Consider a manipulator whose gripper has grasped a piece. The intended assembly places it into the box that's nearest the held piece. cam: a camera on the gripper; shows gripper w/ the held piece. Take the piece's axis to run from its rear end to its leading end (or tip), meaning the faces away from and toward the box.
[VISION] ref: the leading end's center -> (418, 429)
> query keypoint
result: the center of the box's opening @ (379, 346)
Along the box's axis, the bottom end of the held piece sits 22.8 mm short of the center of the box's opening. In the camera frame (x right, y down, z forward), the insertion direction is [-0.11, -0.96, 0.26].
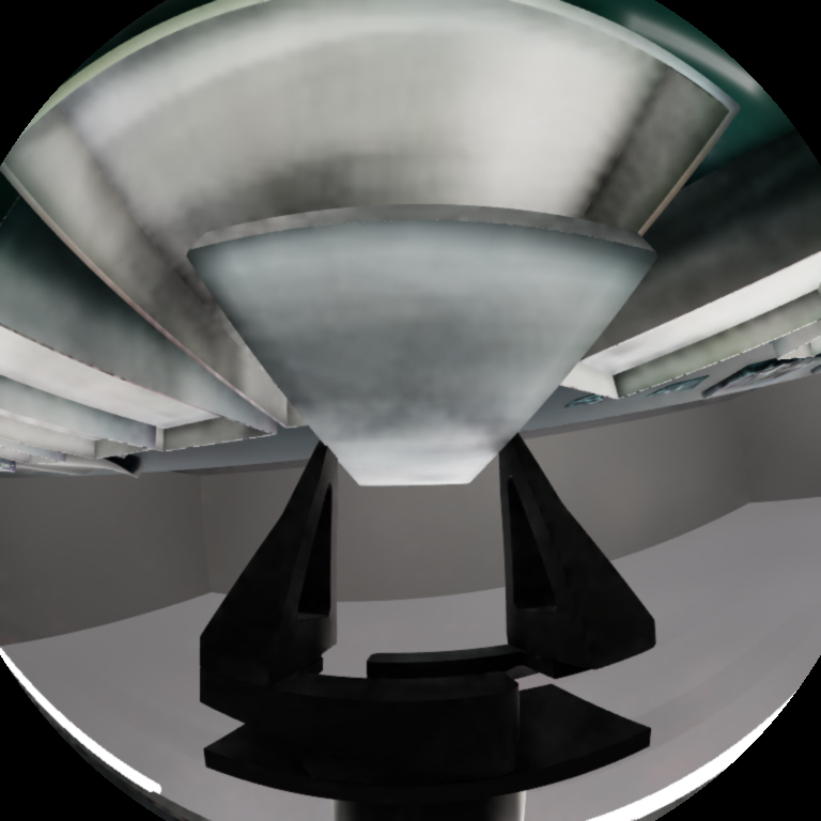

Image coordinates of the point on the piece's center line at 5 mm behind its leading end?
(418, 444)

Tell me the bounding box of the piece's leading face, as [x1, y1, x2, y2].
[198, 231, 642, 477]

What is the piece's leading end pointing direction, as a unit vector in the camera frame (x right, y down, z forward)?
[-0.02, -0.92, 0.38]

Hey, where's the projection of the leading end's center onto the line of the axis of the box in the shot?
(386, 421)

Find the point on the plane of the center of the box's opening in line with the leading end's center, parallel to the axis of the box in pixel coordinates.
(410, 364)

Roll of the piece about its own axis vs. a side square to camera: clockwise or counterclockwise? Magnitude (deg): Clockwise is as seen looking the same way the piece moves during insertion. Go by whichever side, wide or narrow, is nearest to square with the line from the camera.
clockwise, 1.5°

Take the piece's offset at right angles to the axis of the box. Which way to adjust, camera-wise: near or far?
Near.

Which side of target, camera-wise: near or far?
Far.

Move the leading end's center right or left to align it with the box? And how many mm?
left, 9.2 mm

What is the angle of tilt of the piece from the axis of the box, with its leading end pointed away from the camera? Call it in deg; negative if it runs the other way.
7.7

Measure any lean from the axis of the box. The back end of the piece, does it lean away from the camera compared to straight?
No

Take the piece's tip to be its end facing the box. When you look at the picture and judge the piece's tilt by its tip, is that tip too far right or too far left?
The tip is too far right.

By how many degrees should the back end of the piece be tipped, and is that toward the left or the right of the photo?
5.3°, toward the right.

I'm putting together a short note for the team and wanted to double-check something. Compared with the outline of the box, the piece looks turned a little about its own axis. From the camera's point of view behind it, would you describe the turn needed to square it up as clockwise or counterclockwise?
Clockwise

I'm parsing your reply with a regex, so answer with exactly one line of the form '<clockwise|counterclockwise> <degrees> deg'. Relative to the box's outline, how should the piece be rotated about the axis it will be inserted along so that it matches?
clockwise 3.0 deg
